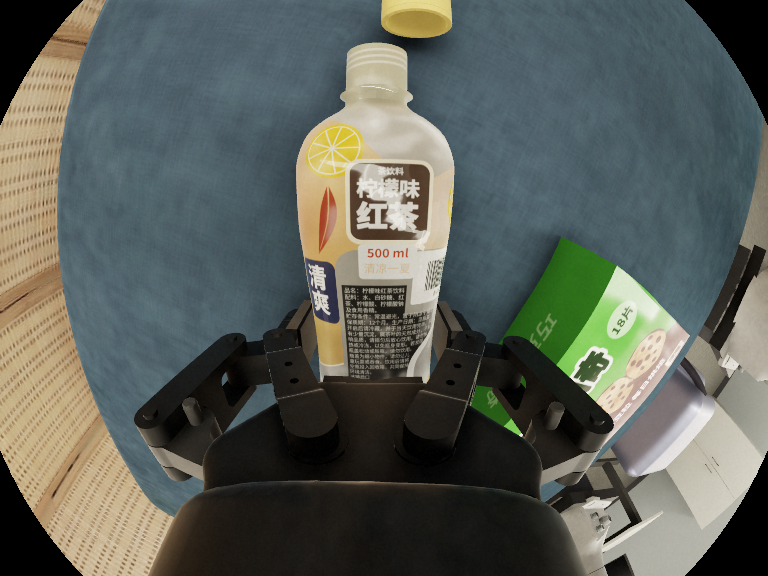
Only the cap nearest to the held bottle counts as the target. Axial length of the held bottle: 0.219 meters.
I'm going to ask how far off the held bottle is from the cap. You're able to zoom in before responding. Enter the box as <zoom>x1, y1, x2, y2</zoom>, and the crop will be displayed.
<zoom>250, 0, 620, 370</zoom>
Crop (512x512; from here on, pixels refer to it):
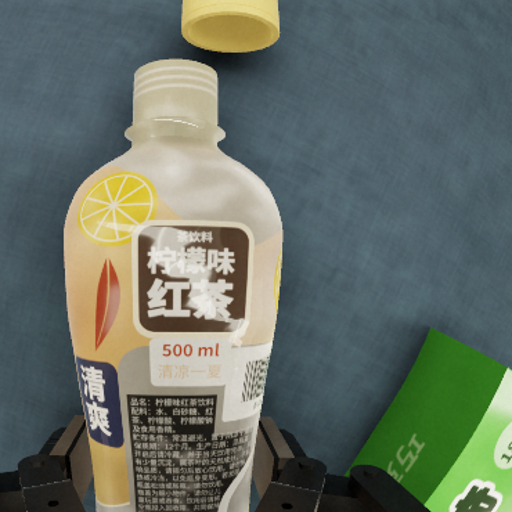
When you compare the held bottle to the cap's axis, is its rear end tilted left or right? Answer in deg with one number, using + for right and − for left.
0
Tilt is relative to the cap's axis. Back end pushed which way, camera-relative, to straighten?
Away from the camera.
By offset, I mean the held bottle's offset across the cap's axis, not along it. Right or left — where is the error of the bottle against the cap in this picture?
Left
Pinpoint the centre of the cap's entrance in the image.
(230, 33)
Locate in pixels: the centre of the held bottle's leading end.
(175, 77)
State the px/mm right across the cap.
3.2
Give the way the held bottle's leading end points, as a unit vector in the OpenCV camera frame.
[0.01, -0.94, -0.34]
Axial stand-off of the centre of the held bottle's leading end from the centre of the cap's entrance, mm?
16.8 mm
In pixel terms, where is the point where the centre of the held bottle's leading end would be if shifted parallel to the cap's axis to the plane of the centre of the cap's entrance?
(176, 34)
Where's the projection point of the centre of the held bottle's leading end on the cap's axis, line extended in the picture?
(230, 76)
